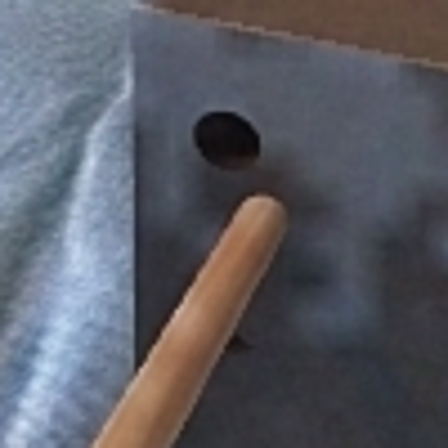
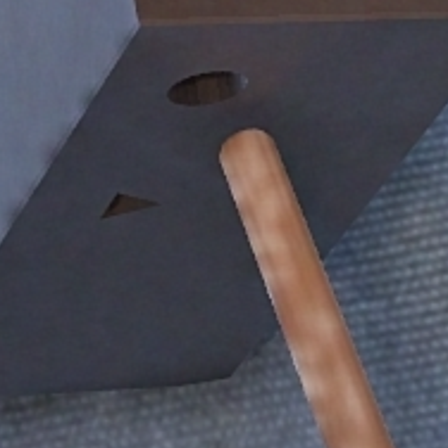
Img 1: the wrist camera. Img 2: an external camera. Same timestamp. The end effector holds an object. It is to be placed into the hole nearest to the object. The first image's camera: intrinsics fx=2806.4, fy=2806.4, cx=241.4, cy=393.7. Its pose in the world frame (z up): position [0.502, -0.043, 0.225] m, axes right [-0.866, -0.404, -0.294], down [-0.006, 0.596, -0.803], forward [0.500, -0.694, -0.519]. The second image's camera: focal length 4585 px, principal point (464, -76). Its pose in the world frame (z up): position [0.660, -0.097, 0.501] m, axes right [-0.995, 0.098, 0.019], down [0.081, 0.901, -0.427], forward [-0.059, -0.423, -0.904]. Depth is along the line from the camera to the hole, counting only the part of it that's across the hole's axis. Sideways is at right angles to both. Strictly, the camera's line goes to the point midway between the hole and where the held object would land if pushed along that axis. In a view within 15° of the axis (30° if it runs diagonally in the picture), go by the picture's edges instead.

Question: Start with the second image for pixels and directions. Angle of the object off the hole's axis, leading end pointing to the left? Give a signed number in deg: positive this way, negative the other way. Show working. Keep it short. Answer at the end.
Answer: Leading end at (242, 139)
30 mm back along its center line: (337, 388)
If it were straight, that would be at (295, 418)
The difference has a component of 46.2 px to the right
At about 10.33 px/mm, that's 46.2 / 10.33 = 4.5 mm
Its rear end leans asin(4.5 / 30) = 9° that way, so its leading end points to the left
Final answer: 9
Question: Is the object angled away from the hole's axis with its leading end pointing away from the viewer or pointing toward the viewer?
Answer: Away
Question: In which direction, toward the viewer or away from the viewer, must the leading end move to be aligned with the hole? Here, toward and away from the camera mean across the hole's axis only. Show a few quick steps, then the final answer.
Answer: The second image: leading end at (242, 139), hole at (206, 88)
The first image: leading end at (265, 214), hole at (227, 141)
Let g be the gap along the axis, d the offset away from the second image's camera, and s the offset to the right in the second image
s ≈ 2.6 mm
In the second image it looks 5.7 mm out along the axis: 0.92 g + 0.39 d = 5.7
In the first image it looks 8.0 mm across the axis (right is positive): 0.73 d + 0.69 s = 8.0
Solving: g = 2.6 mm, d = 8.5 mm
Final answer: Toward
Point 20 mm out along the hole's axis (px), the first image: (166, 240)
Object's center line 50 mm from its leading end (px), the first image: (149, 417)
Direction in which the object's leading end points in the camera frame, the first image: [0.23, -0.45, 0.86]
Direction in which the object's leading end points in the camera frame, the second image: [-0.33, -0.78, 0.53]
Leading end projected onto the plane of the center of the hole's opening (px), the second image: (238, 116)
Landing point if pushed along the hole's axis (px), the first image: (272, 202)
